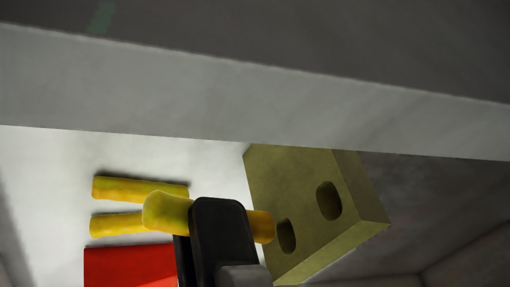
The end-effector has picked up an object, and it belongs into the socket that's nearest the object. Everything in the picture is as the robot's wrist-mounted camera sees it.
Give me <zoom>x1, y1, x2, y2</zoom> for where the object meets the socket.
<zoom>140, 97, 330, 287</zoom>
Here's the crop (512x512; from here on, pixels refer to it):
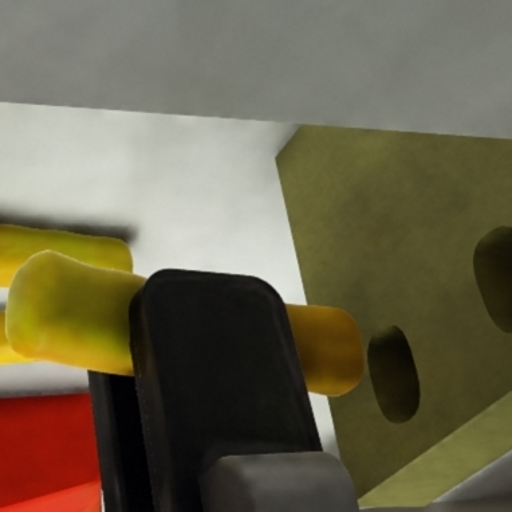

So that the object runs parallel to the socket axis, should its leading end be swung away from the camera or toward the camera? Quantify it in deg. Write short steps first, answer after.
Leading end at [351, 352]
50 mm back along its center line: [41, 301]
If it were straight, that would be at [34, 324]
The difference has a component of 2.7 px toward the camera
At about 2.3 px/mm, that's 2.7 / 2.3 = 1.2 mm
Its back end leans asin(1.2 / 50) = 1° that way, so its leading end points away from the camera
Answer: Toward, 1°

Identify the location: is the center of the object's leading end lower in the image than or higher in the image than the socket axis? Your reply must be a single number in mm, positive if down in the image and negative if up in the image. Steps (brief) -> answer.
Leading end at [351, 352], socket at [392, 373]
Gap along the axis ≈ 11.0 mm
Pushed straight in, it lands at [407, 357]
Its miss has a component of 17.1 px up in the image
Scale that way ≈ 6.33 px/mm
Offset = 17.1 / 6.33 = 2.7 mm
Answer: -2.7

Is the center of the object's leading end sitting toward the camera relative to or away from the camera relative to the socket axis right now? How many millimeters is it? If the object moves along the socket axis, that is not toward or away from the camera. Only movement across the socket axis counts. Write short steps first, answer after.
Leading end at [351, 352], socket at [392, 373]
Gap along the axis ≈ 11.0 mm
Pushed straight in, it lands at [407, 357]
Its miss has a component of 13.2 px toward the camera
Scale that way ≈ 3.78 px/mm
Offset = 13.2 / 3.78 = 3.5 mm
Answer: Toward, 3.5 mm

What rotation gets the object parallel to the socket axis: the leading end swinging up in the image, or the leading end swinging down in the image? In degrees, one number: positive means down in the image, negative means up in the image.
-3

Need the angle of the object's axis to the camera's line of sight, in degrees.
54°

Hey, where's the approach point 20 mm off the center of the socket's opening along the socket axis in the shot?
[289, 365]

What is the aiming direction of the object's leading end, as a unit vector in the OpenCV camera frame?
[0.82, 0.25, 0.51]

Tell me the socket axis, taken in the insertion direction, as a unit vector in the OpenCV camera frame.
[0.84, 0.19, 0.51]
